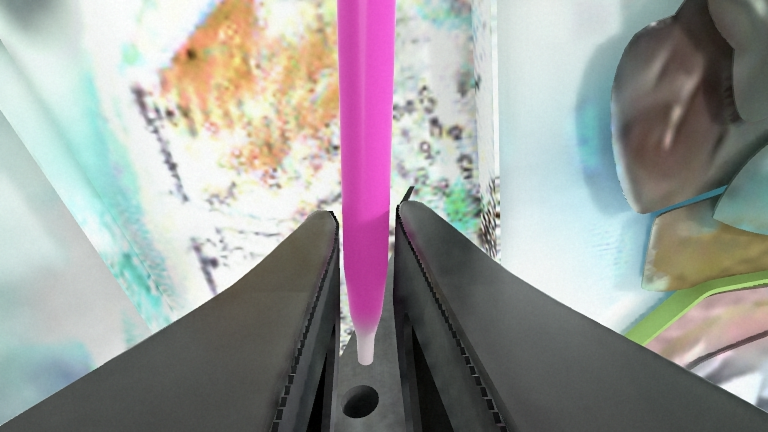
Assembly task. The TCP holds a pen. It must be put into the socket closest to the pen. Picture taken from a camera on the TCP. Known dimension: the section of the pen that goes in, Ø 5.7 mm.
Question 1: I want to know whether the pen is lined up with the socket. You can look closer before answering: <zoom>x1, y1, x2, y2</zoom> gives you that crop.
<zoom>240, 172, 500, 432</zoom>
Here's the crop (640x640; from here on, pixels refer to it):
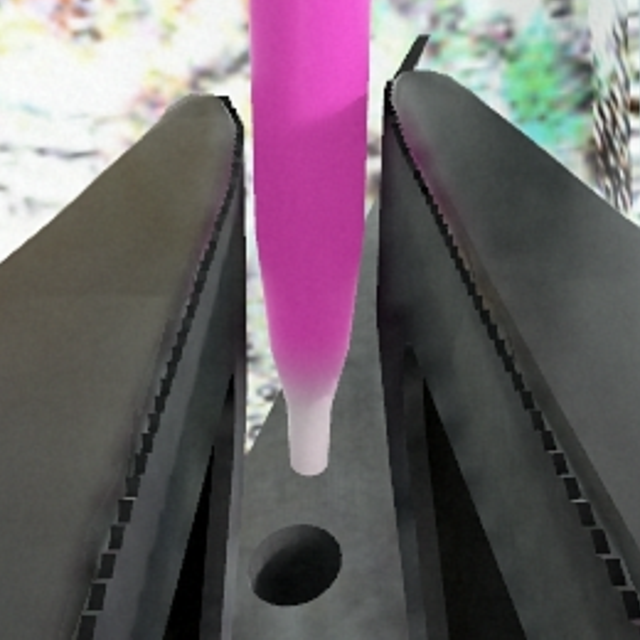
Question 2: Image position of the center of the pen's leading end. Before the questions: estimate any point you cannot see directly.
[309, 461]
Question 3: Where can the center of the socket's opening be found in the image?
[294, 564]
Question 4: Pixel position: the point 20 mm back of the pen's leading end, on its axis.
[309, 252]
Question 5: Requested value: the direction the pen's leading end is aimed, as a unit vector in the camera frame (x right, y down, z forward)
[-0.02, 0.84, 0.54]
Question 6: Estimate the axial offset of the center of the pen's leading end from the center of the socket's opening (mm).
3.1
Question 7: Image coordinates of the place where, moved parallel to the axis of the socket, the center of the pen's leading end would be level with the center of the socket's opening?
[317, 488]
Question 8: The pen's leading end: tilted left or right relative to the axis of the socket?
Left
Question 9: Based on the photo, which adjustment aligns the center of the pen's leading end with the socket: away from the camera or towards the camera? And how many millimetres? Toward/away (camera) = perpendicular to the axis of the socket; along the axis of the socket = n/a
6.0 mm towards
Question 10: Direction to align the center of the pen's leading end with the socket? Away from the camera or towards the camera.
Towards
